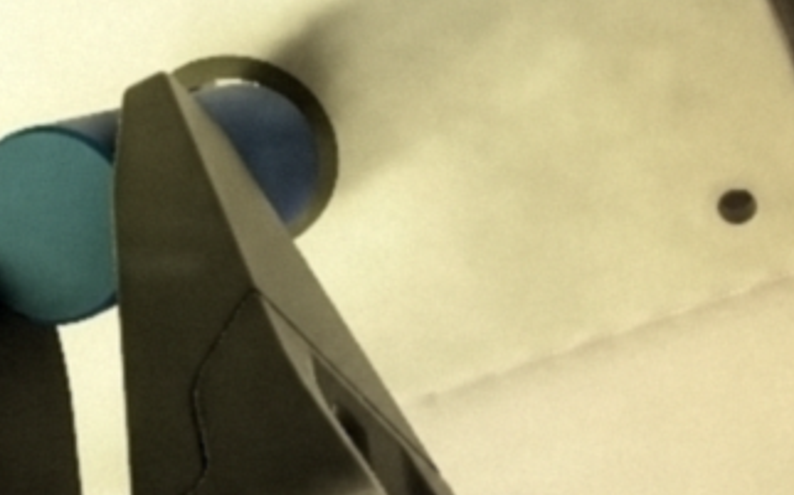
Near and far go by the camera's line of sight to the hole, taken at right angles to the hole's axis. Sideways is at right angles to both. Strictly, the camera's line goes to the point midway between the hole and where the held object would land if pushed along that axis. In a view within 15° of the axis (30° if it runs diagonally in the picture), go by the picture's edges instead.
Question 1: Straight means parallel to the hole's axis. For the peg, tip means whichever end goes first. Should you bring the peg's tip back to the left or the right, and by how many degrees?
The left, 14°
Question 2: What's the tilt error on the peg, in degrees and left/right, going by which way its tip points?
14° right
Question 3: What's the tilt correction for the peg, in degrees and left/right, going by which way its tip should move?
14° left
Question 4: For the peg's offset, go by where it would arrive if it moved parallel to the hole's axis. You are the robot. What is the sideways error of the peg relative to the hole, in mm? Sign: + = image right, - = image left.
+1.3 mm
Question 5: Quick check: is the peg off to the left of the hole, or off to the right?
It's off to the right.
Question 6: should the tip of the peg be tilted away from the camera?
no
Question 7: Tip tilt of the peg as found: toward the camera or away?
As found, the tip is tilted 7° away from the camera.
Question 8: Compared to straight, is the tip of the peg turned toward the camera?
No
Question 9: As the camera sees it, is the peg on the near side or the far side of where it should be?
the near side
